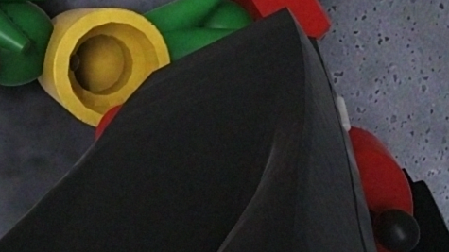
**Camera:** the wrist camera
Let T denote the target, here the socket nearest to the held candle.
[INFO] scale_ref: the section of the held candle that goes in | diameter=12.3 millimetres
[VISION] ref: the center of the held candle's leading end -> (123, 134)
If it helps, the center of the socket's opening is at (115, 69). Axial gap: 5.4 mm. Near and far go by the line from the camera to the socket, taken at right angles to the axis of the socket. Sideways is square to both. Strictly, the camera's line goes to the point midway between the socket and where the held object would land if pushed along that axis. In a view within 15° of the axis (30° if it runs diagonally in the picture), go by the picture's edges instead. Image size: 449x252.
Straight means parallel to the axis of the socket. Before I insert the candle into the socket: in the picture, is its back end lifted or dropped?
Lifted

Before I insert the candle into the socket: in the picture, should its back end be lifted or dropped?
Dropped

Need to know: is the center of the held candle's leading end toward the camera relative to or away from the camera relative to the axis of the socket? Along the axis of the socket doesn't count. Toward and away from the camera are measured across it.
away

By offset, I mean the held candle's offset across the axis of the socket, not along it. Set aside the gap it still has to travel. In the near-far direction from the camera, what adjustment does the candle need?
Move it nearer the camera.

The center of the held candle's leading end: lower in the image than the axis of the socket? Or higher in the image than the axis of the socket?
lower

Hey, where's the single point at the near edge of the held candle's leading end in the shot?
(96, 121)

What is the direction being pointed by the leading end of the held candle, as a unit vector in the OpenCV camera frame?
[-0.45, -0.02, 0.89]

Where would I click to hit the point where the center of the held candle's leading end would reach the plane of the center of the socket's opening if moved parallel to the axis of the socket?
(115, 129)
